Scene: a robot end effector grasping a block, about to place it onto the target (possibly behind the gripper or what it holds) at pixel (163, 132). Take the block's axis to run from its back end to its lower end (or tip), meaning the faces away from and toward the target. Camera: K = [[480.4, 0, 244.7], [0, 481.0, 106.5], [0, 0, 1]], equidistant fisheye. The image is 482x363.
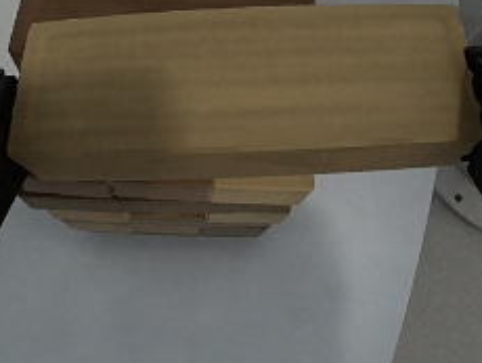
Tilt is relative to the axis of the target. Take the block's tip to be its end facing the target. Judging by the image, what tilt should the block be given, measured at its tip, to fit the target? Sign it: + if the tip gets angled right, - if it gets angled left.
-10.2°

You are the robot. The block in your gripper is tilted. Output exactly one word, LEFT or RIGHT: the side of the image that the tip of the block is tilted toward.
RIGHT

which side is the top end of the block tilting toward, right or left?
left

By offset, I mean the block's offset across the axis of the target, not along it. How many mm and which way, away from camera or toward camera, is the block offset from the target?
5.8 mm toward the camera.

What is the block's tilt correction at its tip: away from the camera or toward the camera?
The tip needs 2.9° toward the camera.

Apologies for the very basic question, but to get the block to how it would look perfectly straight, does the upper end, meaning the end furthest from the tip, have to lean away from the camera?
Yes

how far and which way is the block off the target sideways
14.4 mm right

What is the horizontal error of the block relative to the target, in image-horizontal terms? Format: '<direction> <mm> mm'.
right 14.4 mm

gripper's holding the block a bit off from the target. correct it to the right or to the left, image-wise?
to the left
